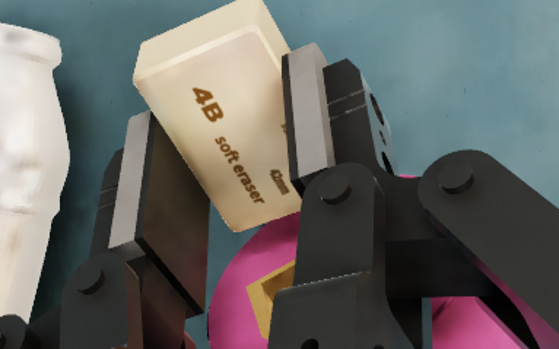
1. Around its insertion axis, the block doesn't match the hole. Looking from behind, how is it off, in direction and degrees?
Clockwise by 16°

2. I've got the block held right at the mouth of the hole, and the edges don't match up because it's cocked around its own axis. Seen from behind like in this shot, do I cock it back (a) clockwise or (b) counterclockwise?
b

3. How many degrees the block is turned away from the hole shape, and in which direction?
16° clockwise

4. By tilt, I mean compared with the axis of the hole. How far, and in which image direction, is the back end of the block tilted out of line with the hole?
2° to the left

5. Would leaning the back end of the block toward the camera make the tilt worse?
Yes

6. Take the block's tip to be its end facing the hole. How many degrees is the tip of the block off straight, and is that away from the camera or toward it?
4°, away from the camera

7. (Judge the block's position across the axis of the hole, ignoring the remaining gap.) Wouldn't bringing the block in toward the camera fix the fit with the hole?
Yes

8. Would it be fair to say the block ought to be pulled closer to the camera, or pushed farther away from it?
pulled

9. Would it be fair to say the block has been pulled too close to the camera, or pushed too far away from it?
pushed
